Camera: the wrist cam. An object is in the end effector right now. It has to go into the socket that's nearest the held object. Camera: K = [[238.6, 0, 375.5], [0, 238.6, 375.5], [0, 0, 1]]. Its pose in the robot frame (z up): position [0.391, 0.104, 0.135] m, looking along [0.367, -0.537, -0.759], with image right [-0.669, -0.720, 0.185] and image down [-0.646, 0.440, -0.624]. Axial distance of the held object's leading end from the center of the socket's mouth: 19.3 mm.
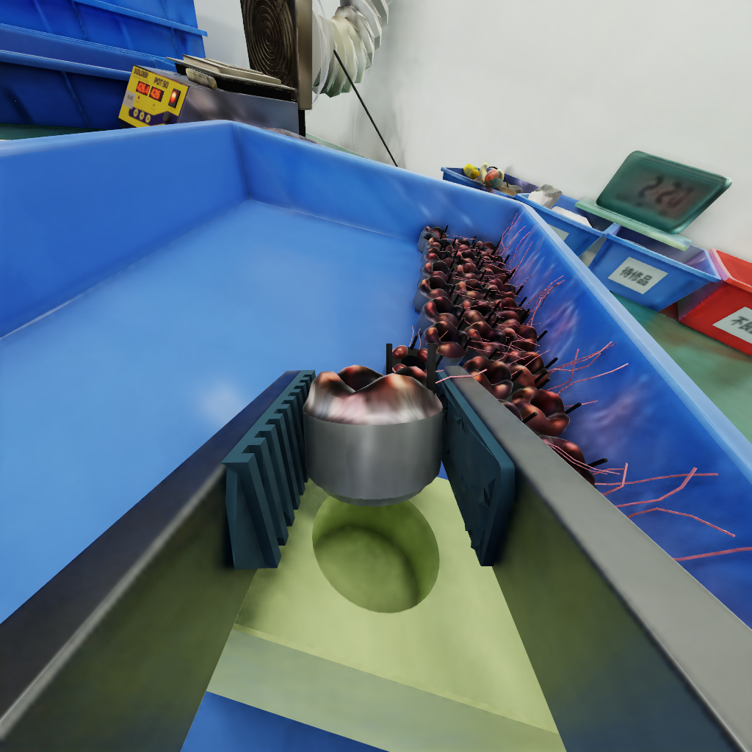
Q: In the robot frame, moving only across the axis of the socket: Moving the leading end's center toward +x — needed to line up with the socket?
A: No
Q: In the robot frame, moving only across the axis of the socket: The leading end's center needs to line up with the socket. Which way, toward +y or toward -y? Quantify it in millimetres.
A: -y, 2 mm
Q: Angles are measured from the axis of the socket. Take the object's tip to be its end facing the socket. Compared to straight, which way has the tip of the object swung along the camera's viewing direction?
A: Toward the camera
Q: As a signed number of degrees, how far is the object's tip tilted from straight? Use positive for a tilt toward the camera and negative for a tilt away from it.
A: +6°
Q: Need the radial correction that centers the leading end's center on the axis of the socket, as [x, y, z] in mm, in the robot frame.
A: [-5.9, -2.3, 1.1]
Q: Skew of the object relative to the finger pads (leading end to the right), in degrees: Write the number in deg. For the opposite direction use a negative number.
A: -1
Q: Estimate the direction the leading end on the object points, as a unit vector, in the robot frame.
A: [-0.60, 0.36, -0.72]
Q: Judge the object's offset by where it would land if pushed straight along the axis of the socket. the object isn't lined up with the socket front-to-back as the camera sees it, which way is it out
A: back, away from the camera
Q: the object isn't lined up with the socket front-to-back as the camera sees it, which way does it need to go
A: forward, toward the camera
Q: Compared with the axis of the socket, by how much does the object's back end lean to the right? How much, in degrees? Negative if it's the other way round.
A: -17
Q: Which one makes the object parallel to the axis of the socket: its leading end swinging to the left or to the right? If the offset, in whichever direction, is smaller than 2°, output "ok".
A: Left
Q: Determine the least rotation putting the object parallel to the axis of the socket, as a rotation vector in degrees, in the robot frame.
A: [0, -16, -8]
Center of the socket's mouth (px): (377, 532)
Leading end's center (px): (373, 470)
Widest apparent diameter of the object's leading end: 113 px
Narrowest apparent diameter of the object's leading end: 61 px
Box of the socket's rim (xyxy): [312, 484, 439, 613]
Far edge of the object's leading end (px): (385, 446)
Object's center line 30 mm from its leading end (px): (372, 361)
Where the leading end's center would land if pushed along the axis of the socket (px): (357, 521)
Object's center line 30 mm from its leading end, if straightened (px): (404, 369)
